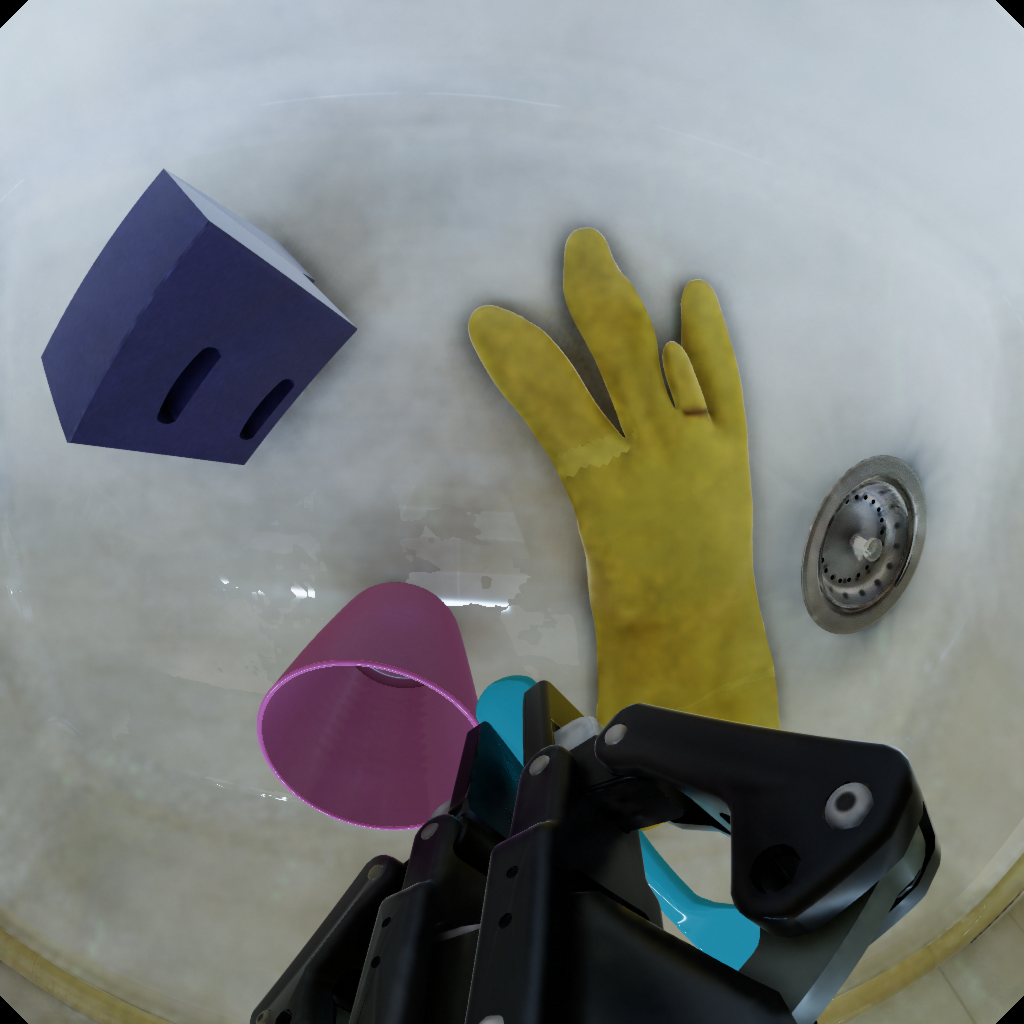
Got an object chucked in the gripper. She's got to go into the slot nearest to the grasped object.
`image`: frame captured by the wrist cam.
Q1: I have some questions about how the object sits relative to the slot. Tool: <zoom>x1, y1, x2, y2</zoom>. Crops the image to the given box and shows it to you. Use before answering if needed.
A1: <zoom>240, 310, 830, 900</zoom>
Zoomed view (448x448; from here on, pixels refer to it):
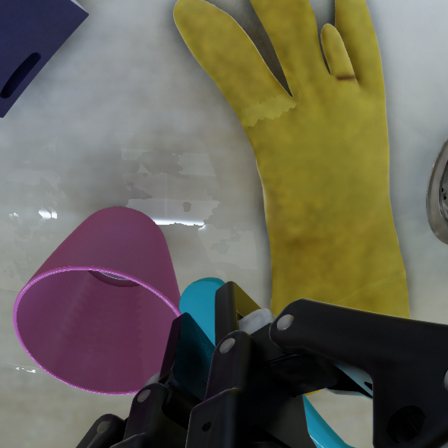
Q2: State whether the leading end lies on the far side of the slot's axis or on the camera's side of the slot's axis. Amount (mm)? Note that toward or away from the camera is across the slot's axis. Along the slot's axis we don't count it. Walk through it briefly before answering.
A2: Leading end at x=190, y=283, slot at x=19, y=75
Gap along the axis ≈ 114.9 mm
Pushed straight in, it lands at x=20, y=84
Its miss has a component of 7.6 px away from the camera
Scale that way ≈ 1.21 px/mm
Offset = 7.6 / 1.21 = 6.3 mm
Answer: Far side, 6.3 mm
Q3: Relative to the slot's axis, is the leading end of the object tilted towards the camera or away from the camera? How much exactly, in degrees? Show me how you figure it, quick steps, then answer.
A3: Leading end at x=190, y=283
50 mm back along its center line: x=267, y=379
If it were straight, that would be at x=275, y=365
The difference has a component of 6.5 px towards the camera
At about 0.99 px/mm, that's 6.5 / 0.99 = 6.6 mm
Its tail end leans asin(6.6 / 50) = 8° that way, so its leading end points away from the camera
Answer: Away, 8°
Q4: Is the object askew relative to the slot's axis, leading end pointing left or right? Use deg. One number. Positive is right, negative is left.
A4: 7
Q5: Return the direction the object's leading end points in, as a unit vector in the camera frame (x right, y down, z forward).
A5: [-0.60, -0.75, 0.27]
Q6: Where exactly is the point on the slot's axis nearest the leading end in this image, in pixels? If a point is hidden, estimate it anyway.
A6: x=195, y=281
